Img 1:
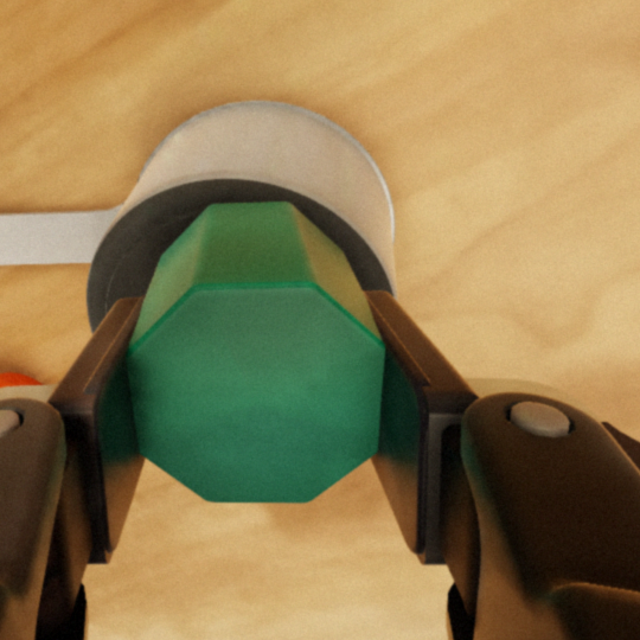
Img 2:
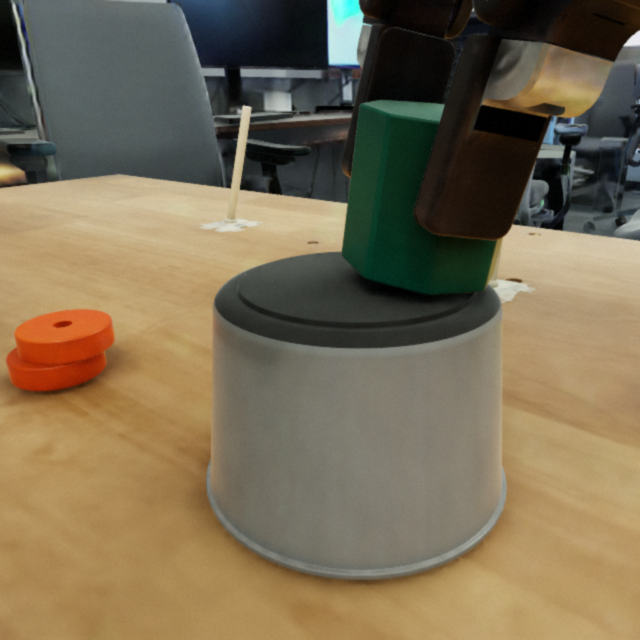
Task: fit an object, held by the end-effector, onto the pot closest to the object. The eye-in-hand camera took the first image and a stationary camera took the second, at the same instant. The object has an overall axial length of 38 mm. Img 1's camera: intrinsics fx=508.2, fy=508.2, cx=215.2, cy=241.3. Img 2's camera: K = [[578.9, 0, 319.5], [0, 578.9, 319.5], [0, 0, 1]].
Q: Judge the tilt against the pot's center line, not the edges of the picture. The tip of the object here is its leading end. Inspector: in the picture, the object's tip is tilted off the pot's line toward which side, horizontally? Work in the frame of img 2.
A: Left
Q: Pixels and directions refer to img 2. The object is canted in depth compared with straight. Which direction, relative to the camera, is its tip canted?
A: Away from the camera
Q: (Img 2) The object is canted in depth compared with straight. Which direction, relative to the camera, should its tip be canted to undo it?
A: Toward the camera
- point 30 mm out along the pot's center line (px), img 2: (356, 162)
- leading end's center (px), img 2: (417, 264)
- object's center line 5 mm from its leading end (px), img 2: (420, 246)
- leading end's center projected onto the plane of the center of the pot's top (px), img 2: (416, 278)
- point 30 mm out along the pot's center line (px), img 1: (207, 433)
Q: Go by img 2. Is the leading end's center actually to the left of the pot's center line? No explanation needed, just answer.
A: no
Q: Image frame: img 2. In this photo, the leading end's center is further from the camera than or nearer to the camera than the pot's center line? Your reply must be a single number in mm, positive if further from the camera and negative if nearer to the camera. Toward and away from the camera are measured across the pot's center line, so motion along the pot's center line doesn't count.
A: +2.3
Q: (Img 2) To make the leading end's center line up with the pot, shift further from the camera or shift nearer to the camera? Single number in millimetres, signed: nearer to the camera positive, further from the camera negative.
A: +2.3
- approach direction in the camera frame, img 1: [0.18, -0.42, 0.89]
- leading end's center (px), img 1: (251, 287)
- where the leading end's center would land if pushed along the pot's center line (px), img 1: (252, 278)
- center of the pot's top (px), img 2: (355, 280)
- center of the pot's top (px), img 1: (232, 335)
